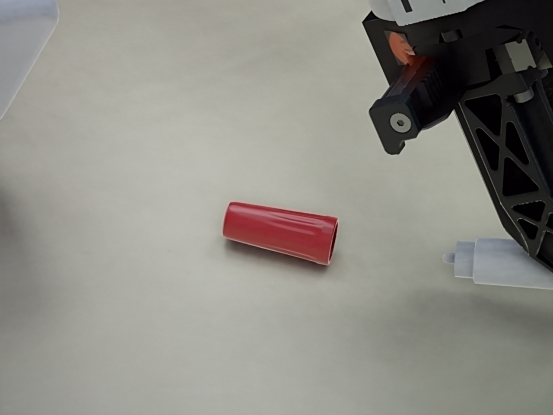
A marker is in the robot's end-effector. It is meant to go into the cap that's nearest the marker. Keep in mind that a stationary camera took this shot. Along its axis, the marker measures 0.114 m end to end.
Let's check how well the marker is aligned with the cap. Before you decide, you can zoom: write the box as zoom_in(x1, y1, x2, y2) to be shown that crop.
zoom_in(243, 105, 553, 415)
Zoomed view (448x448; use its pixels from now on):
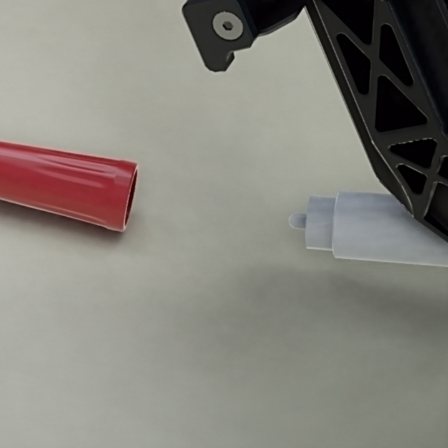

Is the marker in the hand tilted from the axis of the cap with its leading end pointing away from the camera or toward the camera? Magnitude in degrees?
Away, 6 degrees

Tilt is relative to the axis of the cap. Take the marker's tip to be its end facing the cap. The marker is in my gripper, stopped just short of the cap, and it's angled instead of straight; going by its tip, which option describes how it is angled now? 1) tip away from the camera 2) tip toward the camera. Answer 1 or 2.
1

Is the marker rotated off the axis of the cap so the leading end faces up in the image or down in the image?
Down

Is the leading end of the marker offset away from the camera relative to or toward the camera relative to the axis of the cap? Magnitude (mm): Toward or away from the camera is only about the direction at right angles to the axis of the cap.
Hard to tell from this view: somewhere between 11 mm toward and 1 mm away. A closer look or another angle would help.

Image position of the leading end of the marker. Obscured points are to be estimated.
[288, 220]

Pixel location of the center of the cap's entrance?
[130, 197]

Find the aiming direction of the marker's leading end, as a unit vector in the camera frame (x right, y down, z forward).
[-0.97, -0.07, 0.22]

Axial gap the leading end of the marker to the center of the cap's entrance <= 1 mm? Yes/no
No

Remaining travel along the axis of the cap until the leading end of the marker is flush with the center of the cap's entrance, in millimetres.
35 mm

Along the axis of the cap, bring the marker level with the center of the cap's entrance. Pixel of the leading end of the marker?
[132, 187]
